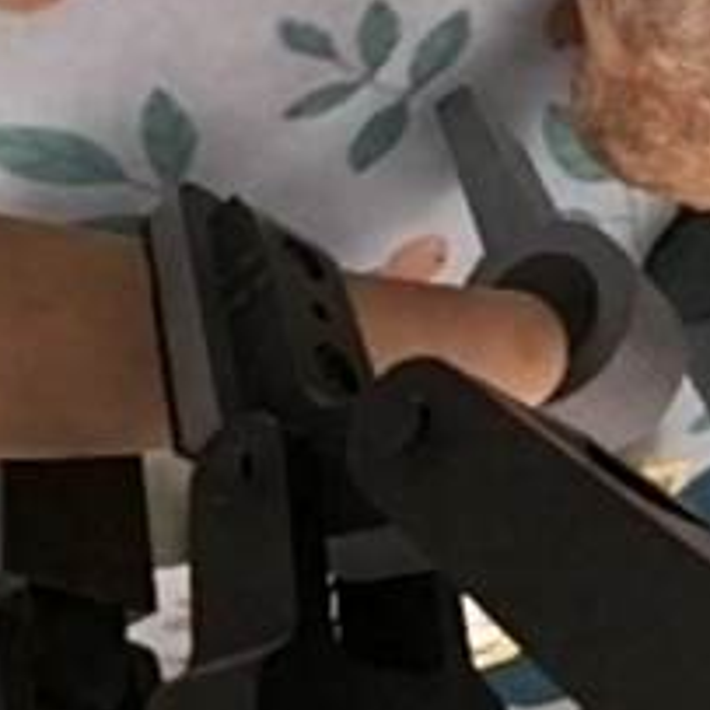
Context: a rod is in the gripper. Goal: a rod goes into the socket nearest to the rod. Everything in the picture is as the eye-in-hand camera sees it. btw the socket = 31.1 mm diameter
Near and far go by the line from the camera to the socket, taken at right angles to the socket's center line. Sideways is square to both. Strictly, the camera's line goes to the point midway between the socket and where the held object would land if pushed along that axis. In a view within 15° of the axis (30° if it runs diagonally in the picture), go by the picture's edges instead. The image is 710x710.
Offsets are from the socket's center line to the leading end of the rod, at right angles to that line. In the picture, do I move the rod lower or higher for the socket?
Move it higher in the picture.
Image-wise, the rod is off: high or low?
Low
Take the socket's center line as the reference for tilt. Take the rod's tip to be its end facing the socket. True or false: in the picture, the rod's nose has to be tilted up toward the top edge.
False
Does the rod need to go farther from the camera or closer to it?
Farther from the camera, by 8.5 mm.
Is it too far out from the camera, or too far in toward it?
Too far in toward the camera, 8.5 mm.
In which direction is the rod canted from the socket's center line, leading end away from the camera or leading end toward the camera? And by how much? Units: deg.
away, 16°
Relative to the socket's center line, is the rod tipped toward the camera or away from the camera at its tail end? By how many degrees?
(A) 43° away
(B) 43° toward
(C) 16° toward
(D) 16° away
C
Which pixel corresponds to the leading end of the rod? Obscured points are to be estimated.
(511, 352)
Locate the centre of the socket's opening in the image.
(538, 311)
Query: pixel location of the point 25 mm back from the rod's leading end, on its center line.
(465, 353)
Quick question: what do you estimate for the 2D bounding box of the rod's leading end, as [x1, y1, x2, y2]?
[456, 292, 568, 412]
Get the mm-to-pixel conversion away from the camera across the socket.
3.4
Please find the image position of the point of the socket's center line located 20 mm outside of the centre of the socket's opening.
(502, 278)
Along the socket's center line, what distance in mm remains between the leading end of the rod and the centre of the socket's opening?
10.6 mm
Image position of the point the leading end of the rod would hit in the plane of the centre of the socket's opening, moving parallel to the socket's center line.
(530, 367)
